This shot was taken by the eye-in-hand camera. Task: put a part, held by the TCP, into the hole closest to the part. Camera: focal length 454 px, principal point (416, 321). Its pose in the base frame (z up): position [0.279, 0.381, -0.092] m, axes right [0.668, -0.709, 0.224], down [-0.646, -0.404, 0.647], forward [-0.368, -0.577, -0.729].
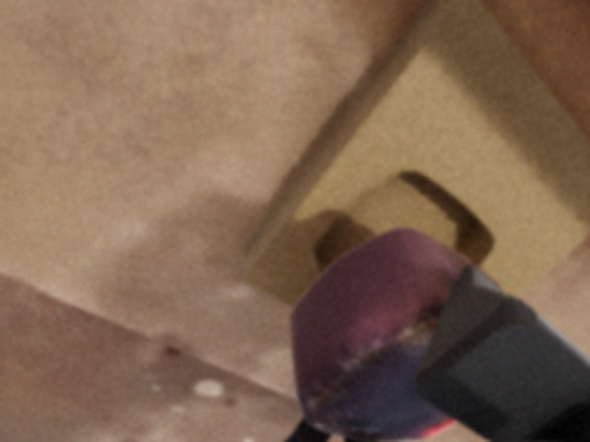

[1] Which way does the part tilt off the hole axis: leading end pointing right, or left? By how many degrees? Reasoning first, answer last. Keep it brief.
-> Leading end at (397, 306)
20 mm back along its center line: (411, 351)
If it were straight, that would be at (409, 346)
The difference has a component of 0.2 px right
At about 3.14 px/mm, that's 0.2 / 3.14 = 0.1 mm
Its rear end leans asin(0.1 / 20) = 0° that way
Answer: 0°
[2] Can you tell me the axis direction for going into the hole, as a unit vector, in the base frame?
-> [0.00, 0.00, -1.00]
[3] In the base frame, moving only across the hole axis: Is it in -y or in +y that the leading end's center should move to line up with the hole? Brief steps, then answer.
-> Move right ≈ 9.3 mm, along [0.84, -0.54, 0.00]
Move away from the camera ≈ 3.5 mm, along [-0.54, -0.84, 0.00]
y: 9.3 × -0.54 + 3.5 × -0.84 = -8.0 mm
Answer: -y
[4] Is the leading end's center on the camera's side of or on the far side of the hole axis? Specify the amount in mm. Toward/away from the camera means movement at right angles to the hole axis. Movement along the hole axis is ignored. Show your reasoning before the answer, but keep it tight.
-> Leading end at (397, 306), hole at (406, 257)
Gap along the axis ≈ 31.1 mm
Pushed straight in, it lands at (382, 257)
Its miss has a component of 7.4 px towards the camera
Scale that way ≈ 2.07 px/mm
Offset = 7.4 / 2.07 = 3.6 mm
Answer: Camera's side, 3.6 mm
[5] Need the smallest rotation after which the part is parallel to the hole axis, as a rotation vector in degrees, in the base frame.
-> [-7, 4, 0]
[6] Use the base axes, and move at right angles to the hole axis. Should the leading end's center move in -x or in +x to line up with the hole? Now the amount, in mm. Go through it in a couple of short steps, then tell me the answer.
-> Move right ≈ 9.3 mm, along [0.84, -0.54, 0.00]
Move away from the camera ≈ 3.5 mm, along [-0.54, -0.84, 0.00]
x: 9.3 × 0.84 + 3.5 × -0.54 = 5.9 mm
Answer: +x, 5.9 mm
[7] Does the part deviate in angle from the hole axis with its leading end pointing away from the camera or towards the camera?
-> Towards
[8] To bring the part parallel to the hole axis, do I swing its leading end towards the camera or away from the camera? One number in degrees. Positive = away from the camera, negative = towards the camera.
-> 8
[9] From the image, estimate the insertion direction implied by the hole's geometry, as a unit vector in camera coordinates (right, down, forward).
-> [-0.22, -0.65, 0.73]
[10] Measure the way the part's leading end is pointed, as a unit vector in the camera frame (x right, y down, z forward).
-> [-0.26, -0.73, 0.63]
